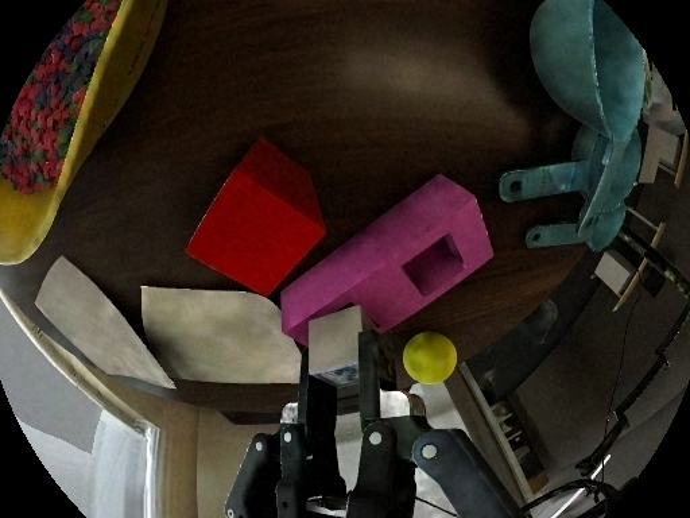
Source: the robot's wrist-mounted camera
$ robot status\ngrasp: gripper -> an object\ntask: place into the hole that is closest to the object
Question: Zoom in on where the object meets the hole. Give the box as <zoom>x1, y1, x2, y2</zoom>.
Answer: <zoom>270, 250, 420, 400</zoom>
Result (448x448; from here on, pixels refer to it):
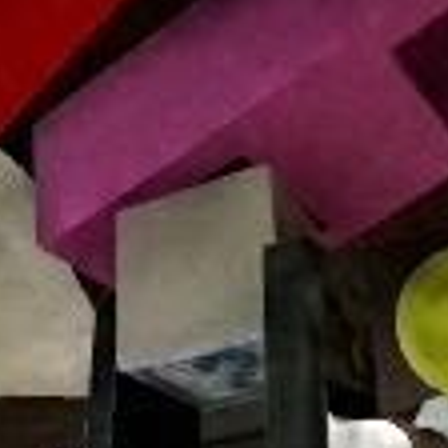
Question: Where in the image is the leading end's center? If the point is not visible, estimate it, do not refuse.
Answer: [225, 224]
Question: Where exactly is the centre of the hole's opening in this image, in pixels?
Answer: [225, 234]
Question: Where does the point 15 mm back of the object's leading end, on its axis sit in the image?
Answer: [234, 302]
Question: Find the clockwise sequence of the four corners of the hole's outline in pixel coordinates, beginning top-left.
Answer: [110, 237], [240, 152], [331, 228], [213, 298]
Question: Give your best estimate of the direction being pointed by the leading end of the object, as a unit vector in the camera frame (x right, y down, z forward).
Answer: [-0.09, -0.69, 0.72]
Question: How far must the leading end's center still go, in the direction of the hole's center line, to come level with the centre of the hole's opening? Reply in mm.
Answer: 3.1 mm
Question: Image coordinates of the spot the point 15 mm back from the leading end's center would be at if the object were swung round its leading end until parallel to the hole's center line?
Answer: [245, 295]
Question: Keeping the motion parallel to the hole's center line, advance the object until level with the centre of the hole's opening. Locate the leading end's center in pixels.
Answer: [222, 211]
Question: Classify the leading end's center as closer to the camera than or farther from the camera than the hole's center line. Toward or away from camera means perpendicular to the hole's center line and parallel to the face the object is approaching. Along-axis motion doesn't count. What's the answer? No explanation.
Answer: closer
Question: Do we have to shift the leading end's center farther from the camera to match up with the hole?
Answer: yes
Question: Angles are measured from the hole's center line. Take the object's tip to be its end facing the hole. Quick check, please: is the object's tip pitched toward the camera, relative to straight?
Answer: Yes
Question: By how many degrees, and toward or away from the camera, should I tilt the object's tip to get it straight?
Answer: 7 degrees, away from the camera.
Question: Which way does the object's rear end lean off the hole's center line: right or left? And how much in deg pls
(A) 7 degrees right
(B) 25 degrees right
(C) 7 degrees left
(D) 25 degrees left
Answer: C
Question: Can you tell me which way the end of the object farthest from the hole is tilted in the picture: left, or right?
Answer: Left
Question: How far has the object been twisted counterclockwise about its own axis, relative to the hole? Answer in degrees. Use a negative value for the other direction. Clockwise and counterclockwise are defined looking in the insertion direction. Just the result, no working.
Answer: -10
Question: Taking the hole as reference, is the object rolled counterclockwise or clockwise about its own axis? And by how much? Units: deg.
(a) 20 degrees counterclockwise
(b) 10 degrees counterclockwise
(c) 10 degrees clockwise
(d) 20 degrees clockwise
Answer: c
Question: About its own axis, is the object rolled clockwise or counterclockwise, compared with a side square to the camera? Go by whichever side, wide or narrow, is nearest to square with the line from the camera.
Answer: counterclockwise
